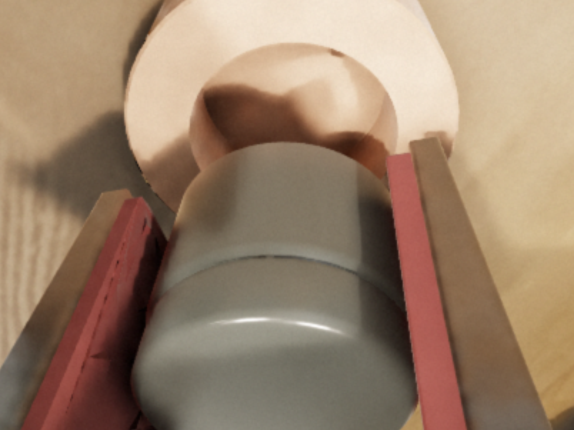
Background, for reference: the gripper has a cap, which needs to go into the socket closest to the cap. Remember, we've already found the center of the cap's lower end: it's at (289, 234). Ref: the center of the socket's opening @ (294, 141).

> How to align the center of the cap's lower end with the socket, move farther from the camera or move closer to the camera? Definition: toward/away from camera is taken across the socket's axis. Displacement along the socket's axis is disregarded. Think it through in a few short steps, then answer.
Leading end at (289, 234), socket at (294, 141)
Gap along the axis ≈ 18.1 mm
Pushed straight in, it lands at (290, 160)
Its miss has a component of 18.9 px farther from the camera
Scale that way ≈ 5.01 px/mm
Offset = 18.9 / 5.01 = 3.8 mm
Answer: closer
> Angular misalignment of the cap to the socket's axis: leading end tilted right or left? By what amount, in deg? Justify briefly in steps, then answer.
Leading end at (289, 234)
20 mm back along its center line: (280, 354)
If it were straight, that would be at (289, 355)
The difference has a component of 9.4 px left
At about 8.82 px/mm, that's 9.4 / 8.82 = 1.1 mm
Its tail end leans asin(1.1 / 20) = 3° that way, so its leading end points right
Answer: 3° right
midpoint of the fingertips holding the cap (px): (284, 234)
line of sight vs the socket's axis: 33°
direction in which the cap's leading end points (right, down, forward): [0.00, -0.64, 0.77]
